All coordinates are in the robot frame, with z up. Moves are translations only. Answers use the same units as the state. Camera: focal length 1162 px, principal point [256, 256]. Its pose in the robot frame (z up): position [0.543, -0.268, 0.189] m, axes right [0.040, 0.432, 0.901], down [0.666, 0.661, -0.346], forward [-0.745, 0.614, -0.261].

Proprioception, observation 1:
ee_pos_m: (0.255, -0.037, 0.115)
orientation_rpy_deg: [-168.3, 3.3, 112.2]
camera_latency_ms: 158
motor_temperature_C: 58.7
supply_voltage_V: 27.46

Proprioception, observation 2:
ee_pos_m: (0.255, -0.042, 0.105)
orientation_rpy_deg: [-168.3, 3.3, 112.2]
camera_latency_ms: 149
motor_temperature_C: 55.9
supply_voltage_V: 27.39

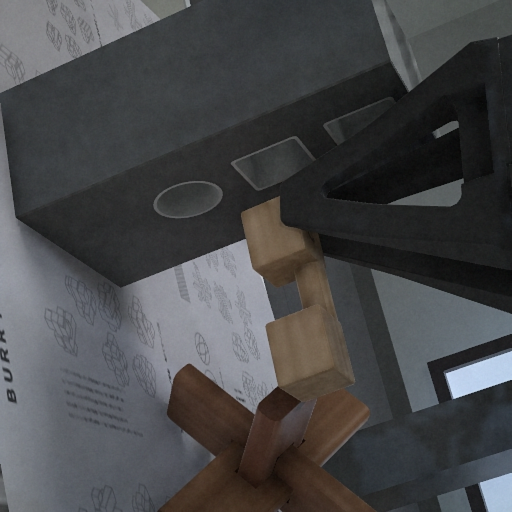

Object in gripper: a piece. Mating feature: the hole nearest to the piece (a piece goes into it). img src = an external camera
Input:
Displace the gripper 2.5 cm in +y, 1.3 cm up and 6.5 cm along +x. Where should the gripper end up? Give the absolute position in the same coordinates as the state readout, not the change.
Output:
(0.320, -0.017, 0.118)
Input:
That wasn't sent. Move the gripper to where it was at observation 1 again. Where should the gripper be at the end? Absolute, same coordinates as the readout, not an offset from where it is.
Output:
(0.255, -0.037, 0.115)
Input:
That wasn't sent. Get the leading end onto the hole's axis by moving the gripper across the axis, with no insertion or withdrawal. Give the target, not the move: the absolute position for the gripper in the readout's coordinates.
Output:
(0.256, -0.045, 0.110)
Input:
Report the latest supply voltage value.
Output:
27.39 V
